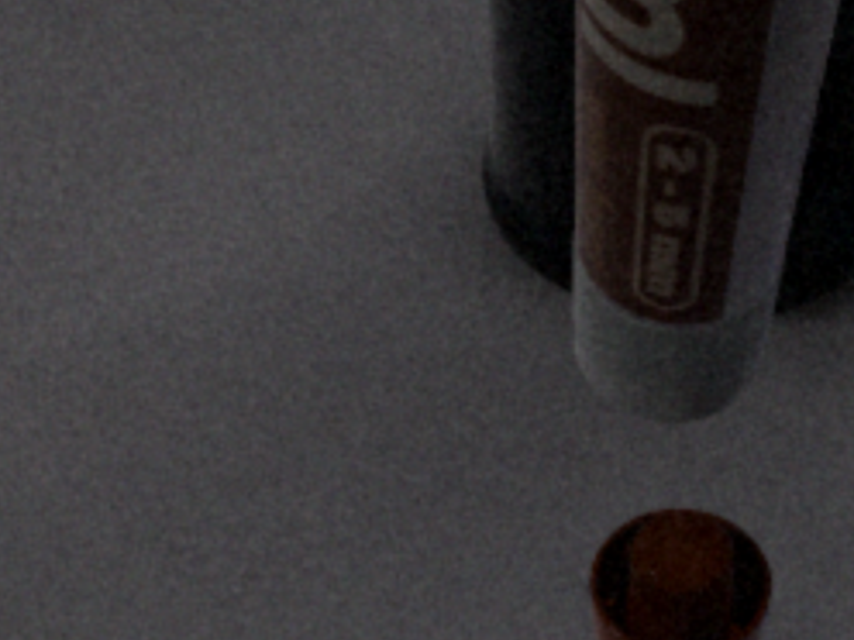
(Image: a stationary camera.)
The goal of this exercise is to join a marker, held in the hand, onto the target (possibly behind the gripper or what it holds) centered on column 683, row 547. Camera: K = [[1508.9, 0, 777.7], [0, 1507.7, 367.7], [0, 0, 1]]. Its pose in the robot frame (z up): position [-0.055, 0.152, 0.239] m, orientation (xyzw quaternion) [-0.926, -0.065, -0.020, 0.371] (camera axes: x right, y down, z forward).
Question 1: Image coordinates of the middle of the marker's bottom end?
(669, 340)
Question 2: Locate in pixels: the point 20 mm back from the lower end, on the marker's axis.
(683, 216)
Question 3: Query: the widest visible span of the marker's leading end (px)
190
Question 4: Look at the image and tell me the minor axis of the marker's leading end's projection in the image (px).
163
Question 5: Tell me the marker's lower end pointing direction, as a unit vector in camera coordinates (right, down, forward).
[-0.12, 0.48, 0.87]
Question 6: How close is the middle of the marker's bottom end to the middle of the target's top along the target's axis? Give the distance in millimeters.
19.0 mm
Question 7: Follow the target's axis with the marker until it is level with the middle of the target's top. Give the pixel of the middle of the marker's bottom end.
(663, 470)
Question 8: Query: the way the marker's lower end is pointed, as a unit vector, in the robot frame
[-0.06, 0.24, -0.97]
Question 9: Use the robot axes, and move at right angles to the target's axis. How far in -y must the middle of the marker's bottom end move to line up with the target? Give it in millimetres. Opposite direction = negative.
9.2
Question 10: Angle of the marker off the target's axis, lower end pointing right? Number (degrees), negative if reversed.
-2
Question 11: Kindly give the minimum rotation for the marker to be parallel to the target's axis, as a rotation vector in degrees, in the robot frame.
[-14, -4, 0]
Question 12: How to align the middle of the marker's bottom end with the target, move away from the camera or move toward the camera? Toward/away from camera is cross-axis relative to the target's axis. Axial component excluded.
toward
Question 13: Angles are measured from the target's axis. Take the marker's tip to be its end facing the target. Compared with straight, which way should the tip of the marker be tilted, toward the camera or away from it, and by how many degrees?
Toward the camera, 14°
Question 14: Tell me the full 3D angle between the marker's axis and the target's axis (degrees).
14
